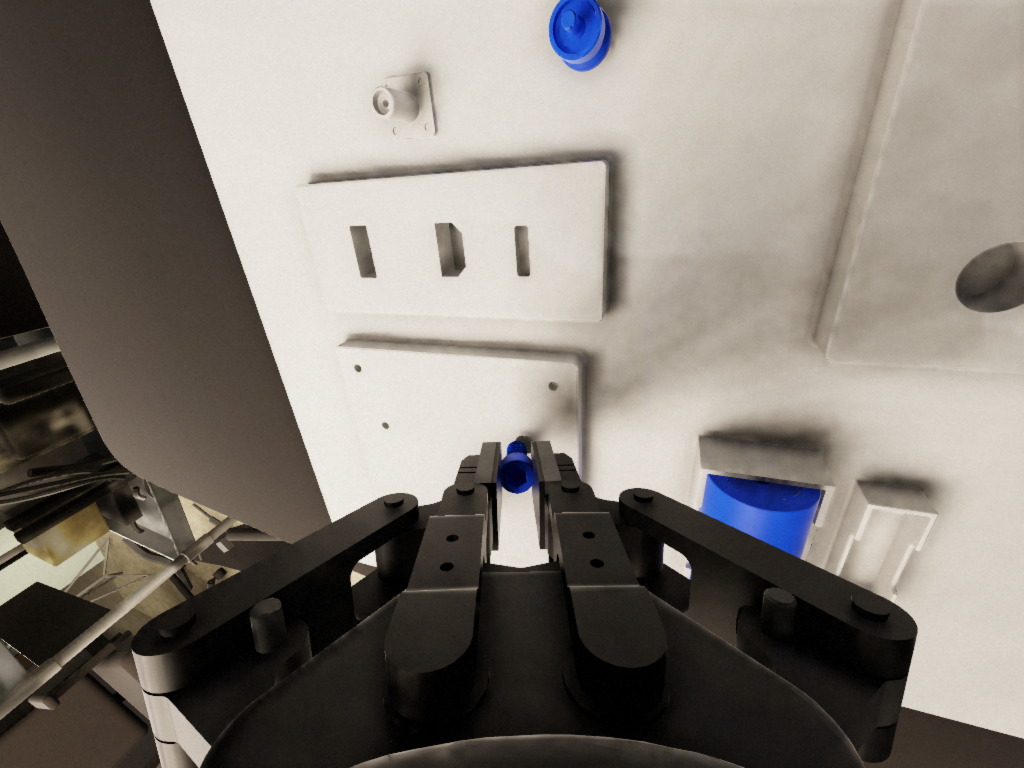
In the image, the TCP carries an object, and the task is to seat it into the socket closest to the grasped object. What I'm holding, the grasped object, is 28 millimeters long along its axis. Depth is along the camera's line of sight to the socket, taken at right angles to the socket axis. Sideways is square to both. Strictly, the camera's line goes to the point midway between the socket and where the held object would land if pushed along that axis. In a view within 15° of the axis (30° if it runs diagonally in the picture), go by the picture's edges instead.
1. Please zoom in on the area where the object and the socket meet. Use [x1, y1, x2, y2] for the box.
[450, 410, 560, 520]
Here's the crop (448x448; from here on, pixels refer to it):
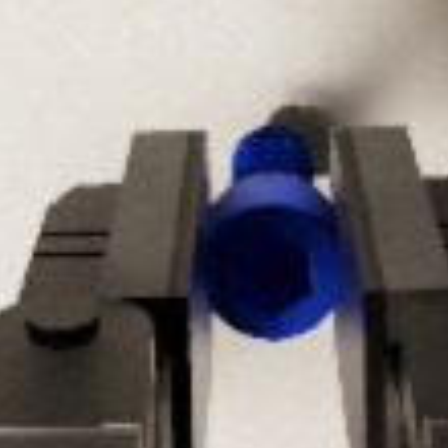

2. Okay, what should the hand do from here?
Swing the object's back end 9.9° to the left and 22.7° further from the camera, pivoting on its leading end. Shift the object 2 mm to the right and 1 mm nearer to the camera. Then guide it straight in.
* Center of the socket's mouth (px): (305, 141)
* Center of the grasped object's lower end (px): (271, 161)
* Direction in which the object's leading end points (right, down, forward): [0.01, -0.20, 0.98]
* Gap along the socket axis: 4 mm
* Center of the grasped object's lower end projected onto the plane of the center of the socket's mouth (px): (284, 138)
